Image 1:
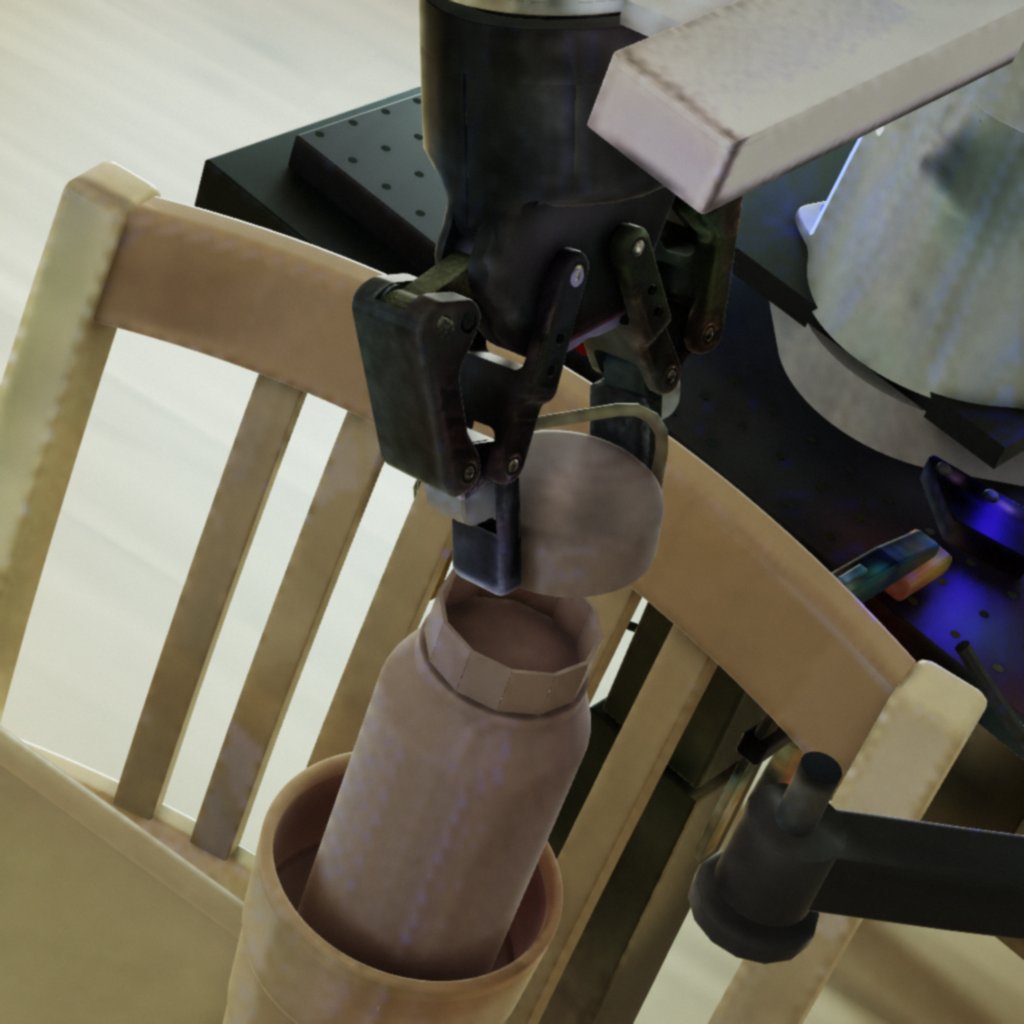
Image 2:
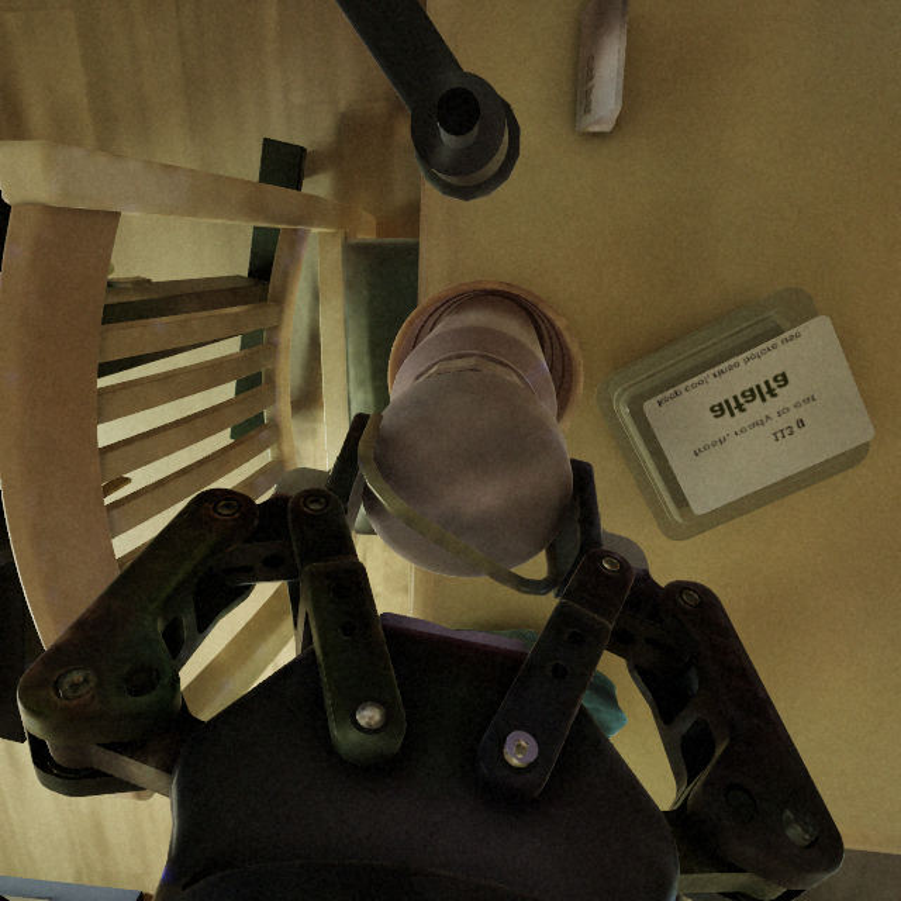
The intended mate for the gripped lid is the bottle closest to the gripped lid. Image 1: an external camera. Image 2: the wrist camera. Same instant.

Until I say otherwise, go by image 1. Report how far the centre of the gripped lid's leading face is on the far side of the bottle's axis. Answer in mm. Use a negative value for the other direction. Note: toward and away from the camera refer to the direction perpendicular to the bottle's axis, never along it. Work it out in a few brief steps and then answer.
Image 1: leading end at [558, 535], bottle at [521, 614]
Image 2: leading end at [467, 463], bottle at [466, 438]
Let g be the gap along the axis, d the offset away from image 1's camera, and s the offset to the right in image 1
s ≈ 1.8 mm
In image 1 it looks 25.8 mm out along the axis: 0.76 g + 0.65 d = 25.8
In image 2 it looks 2.0 mm across the axis (right is positive): -0.89 d - 0.46 s = 2.0
Solving: g = 36.7 mm, d = -3.2 mm
=> -3.2

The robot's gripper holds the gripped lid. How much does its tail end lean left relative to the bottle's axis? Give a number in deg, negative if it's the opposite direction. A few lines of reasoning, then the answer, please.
Leading end at [558, 535]
30 mm back along its center line: [570, 454]
If it were straight, that would be at [587, 461]
The difference has a component of 17.5 px left
At about 3.43 px/mm, that's 17.5 / 3.43 = 5.1 mm
Its tail end leans asin(5.1 / 30) = 10° that way, so its leading end points right
=> 10

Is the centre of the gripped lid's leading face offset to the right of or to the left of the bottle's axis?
Right

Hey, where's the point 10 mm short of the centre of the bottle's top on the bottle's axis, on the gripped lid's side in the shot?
[530, 591]

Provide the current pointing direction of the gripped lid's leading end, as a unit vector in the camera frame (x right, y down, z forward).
[-0.11, 0.79, 0.60]

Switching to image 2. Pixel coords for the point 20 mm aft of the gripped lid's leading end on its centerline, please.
[464, 498]

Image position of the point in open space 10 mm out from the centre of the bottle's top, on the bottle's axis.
[464, 446]

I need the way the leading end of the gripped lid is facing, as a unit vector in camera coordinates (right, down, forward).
[0.06, -0.45, 0.89]

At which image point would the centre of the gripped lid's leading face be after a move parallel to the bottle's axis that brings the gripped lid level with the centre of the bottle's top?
[473, 431]

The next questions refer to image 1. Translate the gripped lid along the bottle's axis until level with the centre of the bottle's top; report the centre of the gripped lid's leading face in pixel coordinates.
[524, 622]

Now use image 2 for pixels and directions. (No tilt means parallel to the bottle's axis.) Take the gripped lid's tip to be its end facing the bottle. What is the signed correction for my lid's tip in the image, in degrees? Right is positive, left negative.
3°

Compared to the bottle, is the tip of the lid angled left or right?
Left.
